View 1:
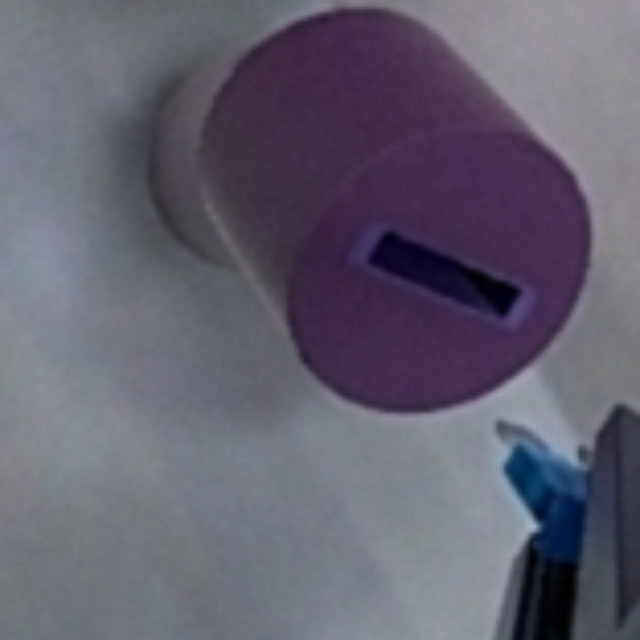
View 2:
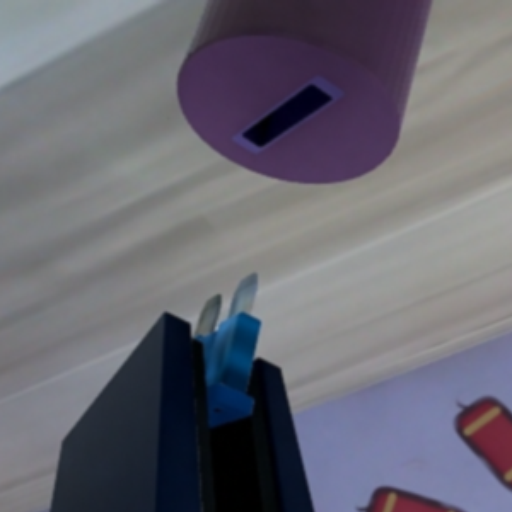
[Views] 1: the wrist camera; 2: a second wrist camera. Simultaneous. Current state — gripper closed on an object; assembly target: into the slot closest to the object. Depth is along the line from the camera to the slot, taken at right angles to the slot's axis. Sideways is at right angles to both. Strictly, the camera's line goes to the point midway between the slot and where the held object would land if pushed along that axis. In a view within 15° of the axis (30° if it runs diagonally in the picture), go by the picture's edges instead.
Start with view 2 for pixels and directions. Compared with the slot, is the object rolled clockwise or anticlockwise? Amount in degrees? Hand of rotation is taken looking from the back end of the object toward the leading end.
Anticlockwise, 2.7°
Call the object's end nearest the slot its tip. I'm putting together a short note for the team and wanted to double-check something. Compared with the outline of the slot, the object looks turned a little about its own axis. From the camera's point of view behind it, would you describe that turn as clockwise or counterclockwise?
Counterclockwise
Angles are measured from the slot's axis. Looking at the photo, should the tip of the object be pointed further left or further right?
It should be pointed further right.
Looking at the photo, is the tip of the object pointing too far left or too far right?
It's pointing too far left.
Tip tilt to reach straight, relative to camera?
2.3° toward the camera.
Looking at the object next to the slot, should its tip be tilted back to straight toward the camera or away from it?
Its tip should be tilted back toward the camera.
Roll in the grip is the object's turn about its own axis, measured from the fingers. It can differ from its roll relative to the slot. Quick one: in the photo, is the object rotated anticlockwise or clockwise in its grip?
It's rotated anticlockwise in its grip.
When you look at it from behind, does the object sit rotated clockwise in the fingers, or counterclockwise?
counterclockwise
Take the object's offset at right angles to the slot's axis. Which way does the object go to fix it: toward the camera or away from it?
Away from the camera, 2 mm.
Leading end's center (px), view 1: [552, 440]
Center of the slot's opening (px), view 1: [445, 276]
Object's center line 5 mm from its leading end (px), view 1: [576, 469]
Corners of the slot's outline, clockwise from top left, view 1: [385, 230], [523, 289], [502, 321], [364, 263]
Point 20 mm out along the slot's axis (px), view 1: [529, 380]
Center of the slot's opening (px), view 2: [284, 117]
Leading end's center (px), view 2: [230, 288]
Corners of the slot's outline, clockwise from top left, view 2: [240, 135], [311, 83], [333, 98], [260, 148]
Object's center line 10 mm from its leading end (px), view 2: [212, 356]
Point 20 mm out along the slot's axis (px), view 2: [248, 232]
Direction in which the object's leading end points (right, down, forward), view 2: [0.25, -0.88, 0.41]
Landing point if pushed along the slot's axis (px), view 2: [287, 107]
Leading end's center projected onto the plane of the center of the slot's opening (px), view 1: [423, 278]
